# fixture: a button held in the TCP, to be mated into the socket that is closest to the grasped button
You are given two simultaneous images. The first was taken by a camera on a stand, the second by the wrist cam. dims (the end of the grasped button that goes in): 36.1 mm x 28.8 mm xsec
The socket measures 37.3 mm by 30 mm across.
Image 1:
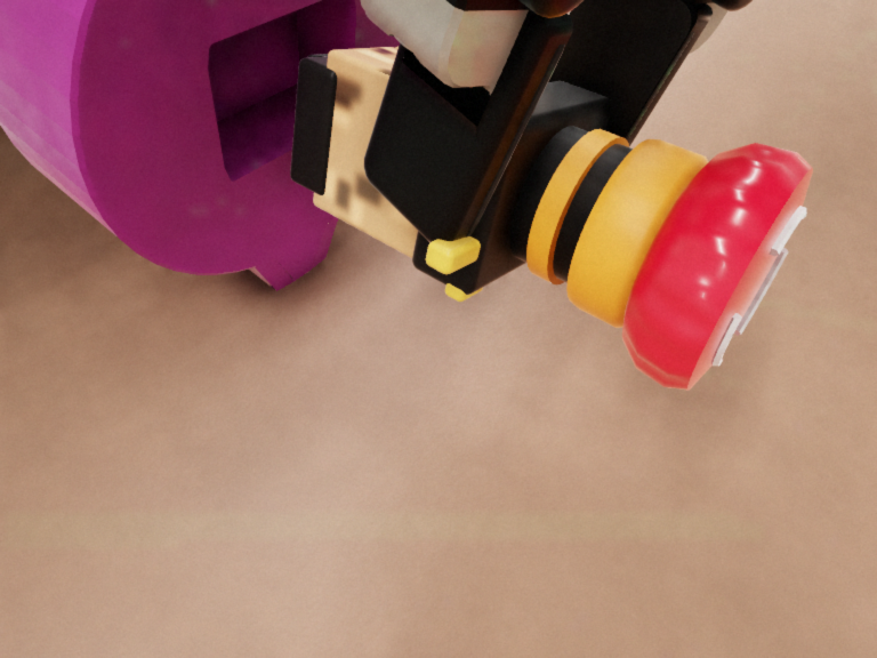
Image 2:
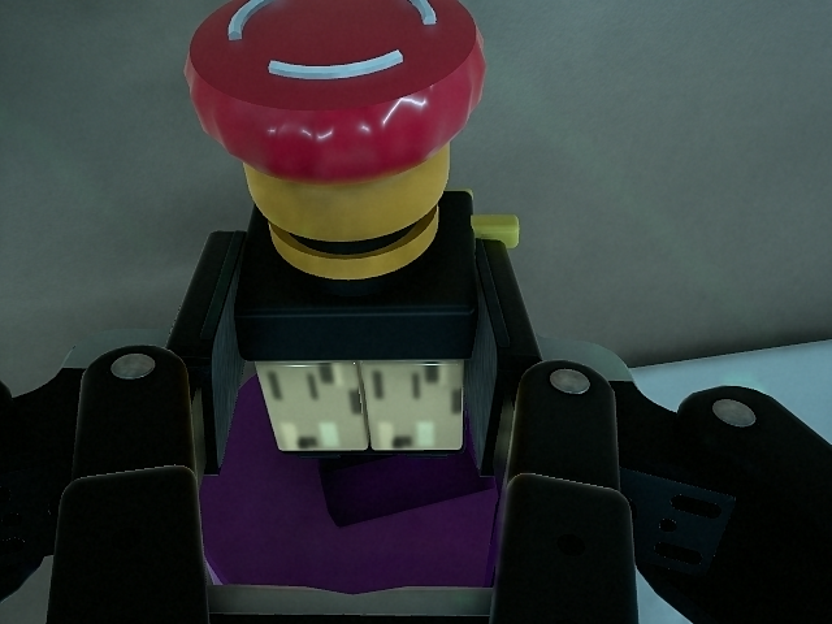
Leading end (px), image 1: [353, 109]
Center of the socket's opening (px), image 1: [291, 87]
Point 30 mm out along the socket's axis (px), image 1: [400, 155]
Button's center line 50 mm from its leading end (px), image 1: [566, 204]
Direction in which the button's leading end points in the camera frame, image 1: [-0.79, -0.46, 0.41]
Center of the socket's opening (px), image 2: [403, 451]
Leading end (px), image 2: [376, 412]
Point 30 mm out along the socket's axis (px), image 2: [396, 347]
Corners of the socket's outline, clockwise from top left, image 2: [307, 422], [464, 386], [510, 484], [332, 529]
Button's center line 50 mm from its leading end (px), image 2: [355, 224]
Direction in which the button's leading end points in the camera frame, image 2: [0.03, 0.69, 0.72]
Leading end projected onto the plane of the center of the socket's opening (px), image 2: [380, 454]
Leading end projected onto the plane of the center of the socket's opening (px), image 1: [309, 81]
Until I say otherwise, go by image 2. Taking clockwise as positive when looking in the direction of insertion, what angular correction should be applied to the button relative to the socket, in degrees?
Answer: -17°
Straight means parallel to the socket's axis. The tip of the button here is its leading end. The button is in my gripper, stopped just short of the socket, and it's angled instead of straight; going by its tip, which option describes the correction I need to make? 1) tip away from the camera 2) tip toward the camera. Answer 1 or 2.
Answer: 2
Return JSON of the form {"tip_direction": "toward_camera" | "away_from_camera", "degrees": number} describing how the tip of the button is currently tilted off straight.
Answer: {"tip_direction": "away_from_camera", "degrees": 7}
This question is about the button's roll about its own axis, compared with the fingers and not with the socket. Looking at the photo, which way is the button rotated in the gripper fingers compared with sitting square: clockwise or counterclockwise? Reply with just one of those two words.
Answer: clockwise
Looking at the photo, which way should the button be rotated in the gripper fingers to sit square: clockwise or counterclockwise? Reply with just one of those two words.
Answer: counterclockwise
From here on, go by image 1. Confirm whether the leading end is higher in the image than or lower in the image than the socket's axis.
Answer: Higher
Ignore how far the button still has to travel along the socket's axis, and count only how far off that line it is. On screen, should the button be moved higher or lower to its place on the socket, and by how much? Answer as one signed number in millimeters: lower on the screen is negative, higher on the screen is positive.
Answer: -2.8 mm
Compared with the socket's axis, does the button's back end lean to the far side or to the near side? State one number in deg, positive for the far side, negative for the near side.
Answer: -4
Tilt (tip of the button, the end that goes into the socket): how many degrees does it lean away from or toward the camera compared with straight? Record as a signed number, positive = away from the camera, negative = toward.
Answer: 4°
